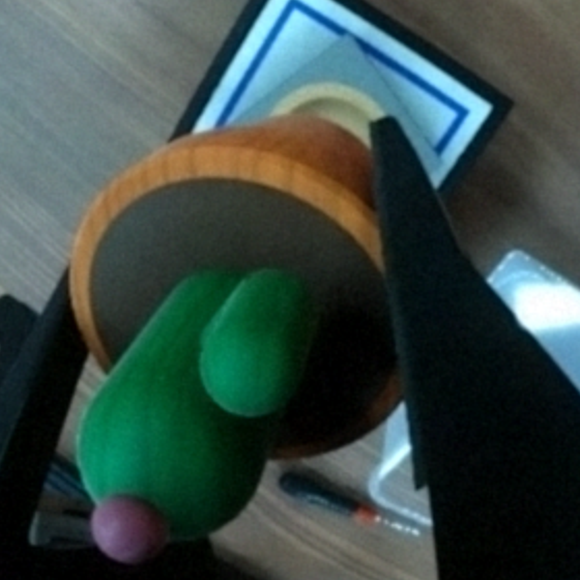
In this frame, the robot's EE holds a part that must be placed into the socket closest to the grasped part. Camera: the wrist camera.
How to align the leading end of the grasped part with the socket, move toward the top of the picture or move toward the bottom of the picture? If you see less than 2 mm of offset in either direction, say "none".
Down

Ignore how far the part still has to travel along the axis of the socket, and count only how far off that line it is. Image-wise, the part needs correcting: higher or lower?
Lower

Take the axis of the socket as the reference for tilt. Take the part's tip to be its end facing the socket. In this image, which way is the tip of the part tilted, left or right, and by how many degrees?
Right, 3 degrees

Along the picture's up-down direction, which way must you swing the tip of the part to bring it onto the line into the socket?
Downward

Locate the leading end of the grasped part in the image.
x=299, y=203

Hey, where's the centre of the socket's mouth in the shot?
x=327, y=151

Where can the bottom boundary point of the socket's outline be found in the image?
x=326, y=204

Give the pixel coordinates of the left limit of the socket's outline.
x=273, y=149

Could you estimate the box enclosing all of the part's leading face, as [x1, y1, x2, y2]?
[211, 112, 391, 284]

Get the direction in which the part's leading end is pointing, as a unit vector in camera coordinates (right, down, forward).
[0.20, -0.31, 0.93]

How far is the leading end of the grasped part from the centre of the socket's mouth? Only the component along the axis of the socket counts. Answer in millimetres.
Can't tell exactly when looking along the axis: probably 119 to 146 mm. A side view would settle it.

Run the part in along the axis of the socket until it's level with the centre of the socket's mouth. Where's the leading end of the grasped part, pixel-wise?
x=334, y=123

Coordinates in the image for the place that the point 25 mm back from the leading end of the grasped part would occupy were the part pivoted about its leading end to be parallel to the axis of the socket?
x=282, y=239

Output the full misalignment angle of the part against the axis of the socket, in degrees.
5
